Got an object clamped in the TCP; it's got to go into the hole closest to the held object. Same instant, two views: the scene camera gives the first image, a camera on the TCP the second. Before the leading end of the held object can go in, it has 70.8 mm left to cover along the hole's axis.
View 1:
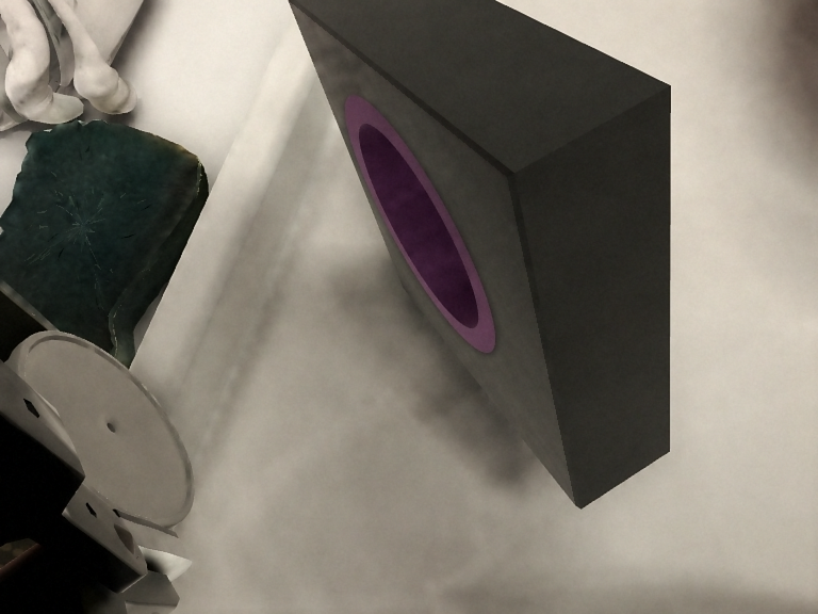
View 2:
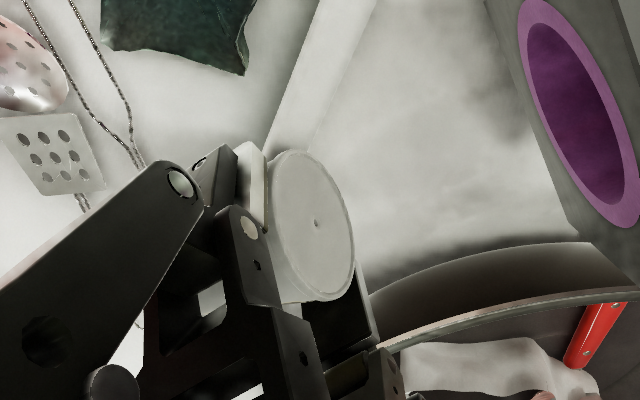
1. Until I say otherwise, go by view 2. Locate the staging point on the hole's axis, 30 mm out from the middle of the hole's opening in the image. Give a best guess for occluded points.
[451, 164]
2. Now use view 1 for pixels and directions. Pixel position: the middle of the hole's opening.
[416, 229]
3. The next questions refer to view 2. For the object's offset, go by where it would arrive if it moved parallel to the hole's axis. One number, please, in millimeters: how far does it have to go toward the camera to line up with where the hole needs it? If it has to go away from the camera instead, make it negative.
+4.9 mm
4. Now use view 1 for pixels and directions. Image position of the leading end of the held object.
[116, 423]
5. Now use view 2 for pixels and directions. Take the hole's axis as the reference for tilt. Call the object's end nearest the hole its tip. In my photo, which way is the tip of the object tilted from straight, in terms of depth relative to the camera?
Toward the camera
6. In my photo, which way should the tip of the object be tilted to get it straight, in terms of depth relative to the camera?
Away from the camera
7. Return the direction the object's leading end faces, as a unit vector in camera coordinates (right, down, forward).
[0.85, -0.28, -0.45]
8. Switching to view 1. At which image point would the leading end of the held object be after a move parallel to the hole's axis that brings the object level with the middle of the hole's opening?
[425, 249]
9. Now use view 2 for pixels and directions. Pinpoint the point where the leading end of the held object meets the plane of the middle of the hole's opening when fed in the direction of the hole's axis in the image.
[565, 118]
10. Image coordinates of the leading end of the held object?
[319, 221]
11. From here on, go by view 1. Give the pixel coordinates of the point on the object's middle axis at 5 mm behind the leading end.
[96, 438]
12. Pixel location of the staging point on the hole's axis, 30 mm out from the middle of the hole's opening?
[288, 301]
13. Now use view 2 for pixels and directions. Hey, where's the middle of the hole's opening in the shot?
[569, 115]
